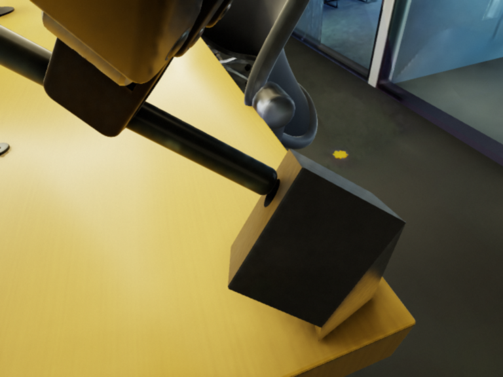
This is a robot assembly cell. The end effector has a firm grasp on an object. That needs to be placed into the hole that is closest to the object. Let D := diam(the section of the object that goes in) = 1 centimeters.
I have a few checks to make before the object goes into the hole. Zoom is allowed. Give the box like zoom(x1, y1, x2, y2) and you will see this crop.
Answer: zoom(170, 110, 310, 250)
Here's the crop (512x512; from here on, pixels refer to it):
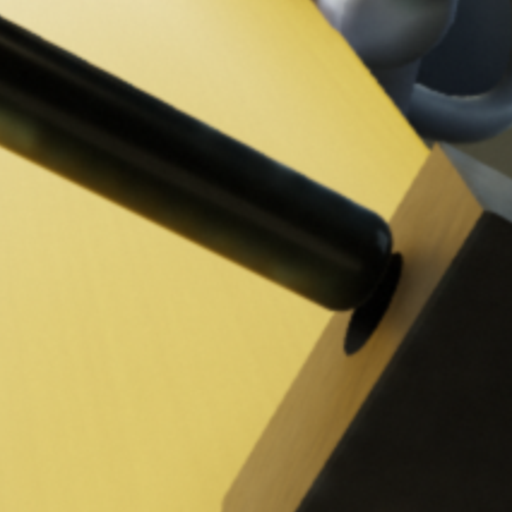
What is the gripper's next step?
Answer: Move the object 2.6 mm down in the image and 2.0 mm away from the camera. Then slide it straight in.
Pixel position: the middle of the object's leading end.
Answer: (377, 274)
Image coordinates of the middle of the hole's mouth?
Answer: (372, 303)
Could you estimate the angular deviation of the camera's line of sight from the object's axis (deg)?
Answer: 75
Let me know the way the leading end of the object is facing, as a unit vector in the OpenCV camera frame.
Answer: [0.88, 0.44, 0.20]
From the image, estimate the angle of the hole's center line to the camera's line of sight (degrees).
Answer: 75
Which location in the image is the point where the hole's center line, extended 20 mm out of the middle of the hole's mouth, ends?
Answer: (181, 207)
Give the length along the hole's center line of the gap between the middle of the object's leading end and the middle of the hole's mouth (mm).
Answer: 1.4
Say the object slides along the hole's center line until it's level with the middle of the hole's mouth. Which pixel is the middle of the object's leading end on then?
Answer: (390, 281)
